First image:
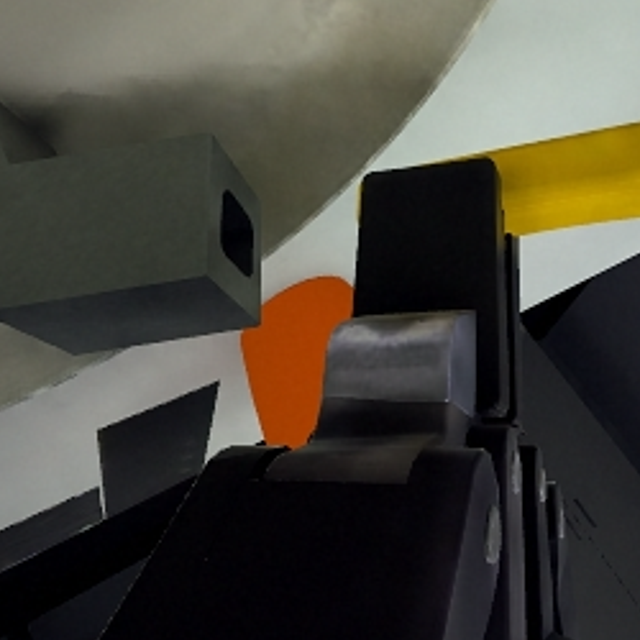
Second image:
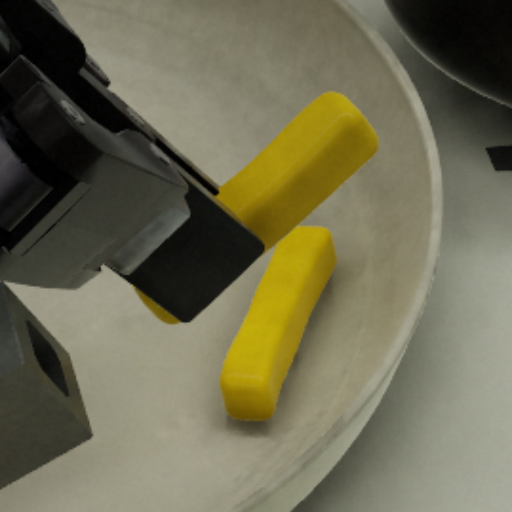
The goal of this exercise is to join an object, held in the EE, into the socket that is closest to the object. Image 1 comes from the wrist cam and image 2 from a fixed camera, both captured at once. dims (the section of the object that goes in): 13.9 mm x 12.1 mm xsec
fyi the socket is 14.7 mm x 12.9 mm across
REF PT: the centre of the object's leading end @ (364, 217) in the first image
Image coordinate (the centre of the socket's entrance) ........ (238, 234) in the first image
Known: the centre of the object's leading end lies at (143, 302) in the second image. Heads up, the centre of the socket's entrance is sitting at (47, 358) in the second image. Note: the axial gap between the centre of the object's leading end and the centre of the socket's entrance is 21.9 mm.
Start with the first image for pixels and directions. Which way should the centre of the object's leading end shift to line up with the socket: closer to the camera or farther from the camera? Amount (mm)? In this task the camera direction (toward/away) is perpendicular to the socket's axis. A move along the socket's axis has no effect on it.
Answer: closer, 0.1 mm

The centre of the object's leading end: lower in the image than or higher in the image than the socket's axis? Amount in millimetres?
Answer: lower, 0.6 mm

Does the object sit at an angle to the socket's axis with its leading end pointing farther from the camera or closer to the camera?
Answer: farther

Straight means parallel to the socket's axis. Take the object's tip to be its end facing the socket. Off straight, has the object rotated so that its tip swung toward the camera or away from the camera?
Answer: Away from the camera

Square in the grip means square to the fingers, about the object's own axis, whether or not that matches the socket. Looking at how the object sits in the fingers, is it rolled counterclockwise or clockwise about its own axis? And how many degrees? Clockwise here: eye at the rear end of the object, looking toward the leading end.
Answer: clockwise, 1 deg
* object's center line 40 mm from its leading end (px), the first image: (602, 177)
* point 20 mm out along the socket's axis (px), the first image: (352, 216)
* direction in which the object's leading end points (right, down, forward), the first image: [-0.96, 0.15, 0.24]
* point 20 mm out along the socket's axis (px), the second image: (135, 307)
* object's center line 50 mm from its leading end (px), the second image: (344, 127)
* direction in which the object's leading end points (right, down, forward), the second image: [-0.74, 0.64, 0.17]
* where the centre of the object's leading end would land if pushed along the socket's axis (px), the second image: (46, 358)
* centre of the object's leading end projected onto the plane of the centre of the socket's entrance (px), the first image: (239, 238)

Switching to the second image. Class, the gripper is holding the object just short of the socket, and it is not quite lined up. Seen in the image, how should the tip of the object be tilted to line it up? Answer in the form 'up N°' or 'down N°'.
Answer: up 11°

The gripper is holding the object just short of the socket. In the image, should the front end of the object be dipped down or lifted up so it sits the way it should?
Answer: up
